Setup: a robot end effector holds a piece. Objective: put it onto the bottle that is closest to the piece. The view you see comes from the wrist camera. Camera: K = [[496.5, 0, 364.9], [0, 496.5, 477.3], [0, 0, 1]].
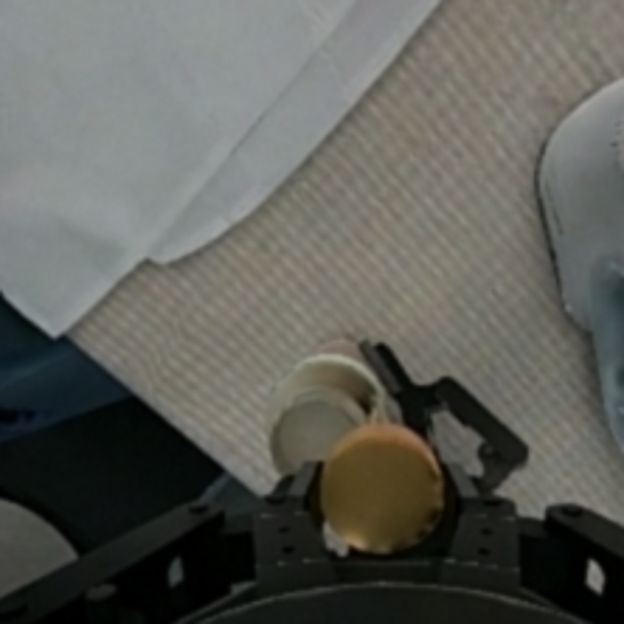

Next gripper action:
Shift the piece 2.44 cm left and 0.54 cm to the near side. Then push it straight on.
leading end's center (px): (381, 479)
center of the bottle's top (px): (317, 448)
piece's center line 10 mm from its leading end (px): (381, 488)
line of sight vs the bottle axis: 16.8 degrees
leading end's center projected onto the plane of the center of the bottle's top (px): (381, 473)
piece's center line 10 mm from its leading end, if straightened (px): (381, 489)
